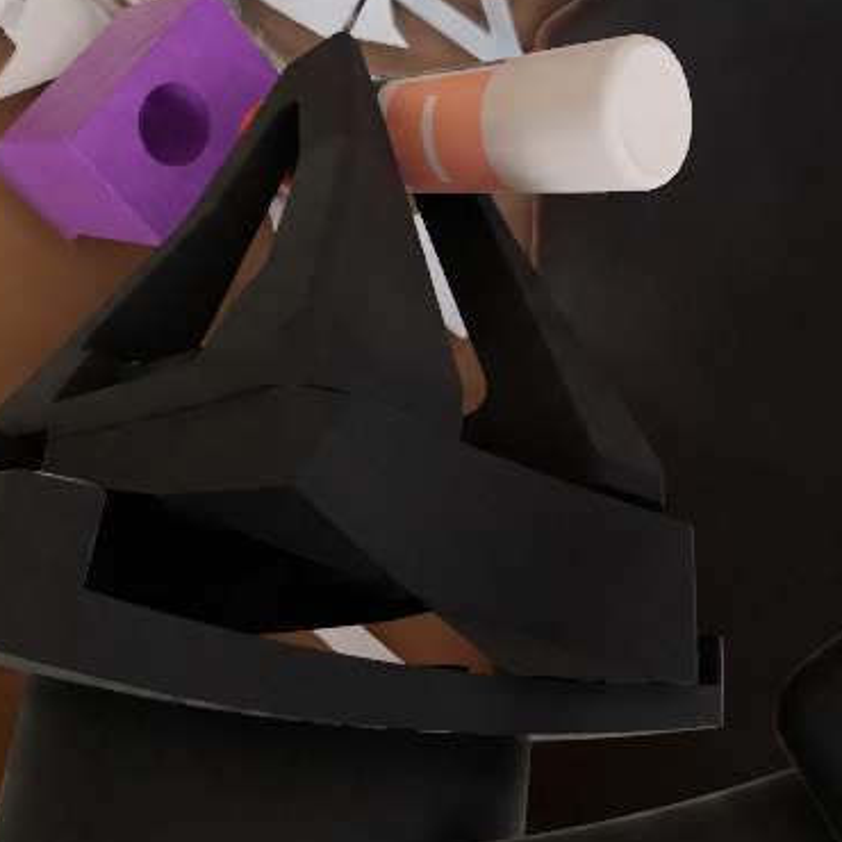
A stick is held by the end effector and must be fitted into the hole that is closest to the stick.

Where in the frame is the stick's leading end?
(275, 142)
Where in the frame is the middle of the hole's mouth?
(175, 124)
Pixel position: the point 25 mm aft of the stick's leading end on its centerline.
(357, 137)
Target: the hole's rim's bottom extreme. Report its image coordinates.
(177, 167)
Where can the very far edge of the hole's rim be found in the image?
(210, 122)
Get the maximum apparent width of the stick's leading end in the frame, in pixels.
91 px
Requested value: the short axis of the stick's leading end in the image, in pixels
77 px
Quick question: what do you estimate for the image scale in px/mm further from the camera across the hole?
3.8
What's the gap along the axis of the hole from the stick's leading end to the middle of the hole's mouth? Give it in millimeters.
37.5 mm
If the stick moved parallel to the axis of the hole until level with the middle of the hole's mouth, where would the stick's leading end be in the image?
(166, 145)
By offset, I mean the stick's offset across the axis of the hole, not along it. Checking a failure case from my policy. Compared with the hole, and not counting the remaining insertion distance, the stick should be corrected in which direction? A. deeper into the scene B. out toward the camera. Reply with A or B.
A
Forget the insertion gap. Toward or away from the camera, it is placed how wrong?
Too much toward the camera
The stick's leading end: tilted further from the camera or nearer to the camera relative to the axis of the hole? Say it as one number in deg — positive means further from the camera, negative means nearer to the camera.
7
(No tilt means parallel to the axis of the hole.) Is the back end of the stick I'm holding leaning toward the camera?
Yes.
